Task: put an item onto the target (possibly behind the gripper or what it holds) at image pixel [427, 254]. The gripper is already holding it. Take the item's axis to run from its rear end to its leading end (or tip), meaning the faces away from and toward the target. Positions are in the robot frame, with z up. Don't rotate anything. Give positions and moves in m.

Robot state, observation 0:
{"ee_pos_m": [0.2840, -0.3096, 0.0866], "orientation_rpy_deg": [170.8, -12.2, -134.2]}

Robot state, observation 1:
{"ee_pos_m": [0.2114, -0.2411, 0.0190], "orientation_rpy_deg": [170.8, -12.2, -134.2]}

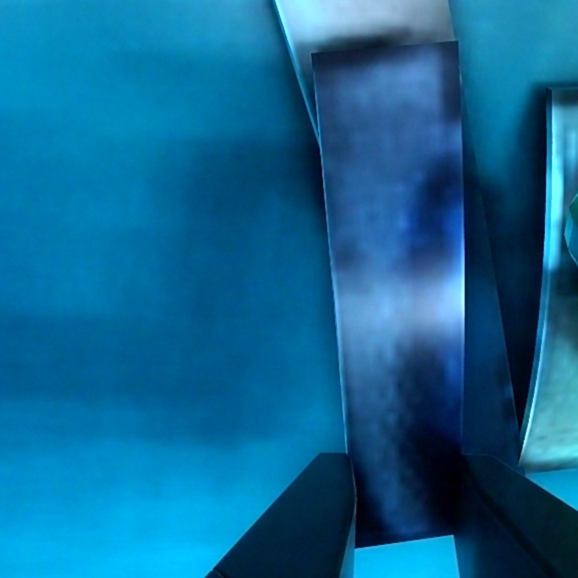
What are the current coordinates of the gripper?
[0.2114, -0.2411, 0.0190]
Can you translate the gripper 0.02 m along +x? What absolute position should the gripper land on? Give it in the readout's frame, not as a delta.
[0.2314, -0.2411, 0.0190]
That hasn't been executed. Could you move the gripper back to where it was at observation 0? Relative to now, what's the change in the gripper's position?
[0.0726, -0.0685, 0.0676]
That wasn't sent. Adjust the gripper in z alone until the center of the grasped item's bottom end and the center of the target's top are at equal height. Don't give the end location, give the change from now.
[0.0000, 0.0000, -0.0096]
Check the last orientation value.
[170.8, -12.2, -134.2]
